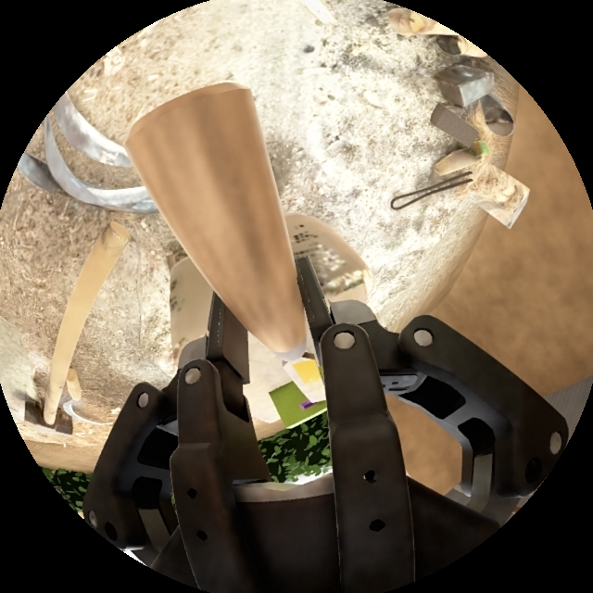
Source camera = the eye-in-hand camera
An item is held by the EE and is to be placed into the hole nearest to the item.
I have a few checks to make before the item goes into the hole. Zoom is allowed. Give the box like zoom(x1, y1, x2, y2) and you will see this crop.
zoom(270, 350, 370, 450)
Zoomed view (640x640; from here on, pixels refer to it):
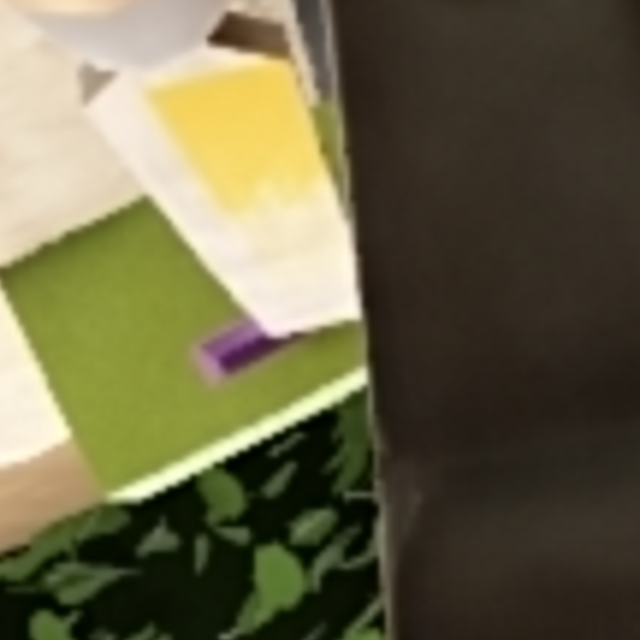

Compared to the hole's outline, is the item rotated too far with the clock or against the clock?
with

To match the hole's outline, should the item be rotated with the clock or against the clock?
against

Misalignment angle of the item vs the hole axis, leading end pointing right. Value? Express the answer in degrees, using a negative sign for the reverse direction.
1

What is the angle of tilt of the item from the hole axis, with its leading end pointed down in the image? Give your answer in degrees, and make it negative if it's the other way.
1

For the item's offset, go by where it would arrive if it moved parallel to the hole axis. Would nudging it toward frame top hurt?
Yes

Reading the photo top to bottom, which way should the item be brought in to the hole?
Toward the bottom
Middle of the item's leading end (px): (317, 316)
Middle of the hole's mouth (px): (260, 335)
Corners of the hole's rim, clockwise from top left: (198, 346), (302, 291), (322, 324), (217, 379)
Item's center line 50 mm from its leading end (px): (295, 275)
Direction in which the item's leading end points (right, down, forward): [0.18, 0.59, 0.79]
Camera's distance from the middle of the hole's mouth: 30.5 cm

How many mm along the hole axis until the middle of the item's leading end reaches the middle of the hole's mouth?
Unclear from nearly end-on: probably 0 to 7 mm. A look from the side would settle it.
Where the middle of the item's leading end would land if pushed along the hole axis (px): (317, 316)
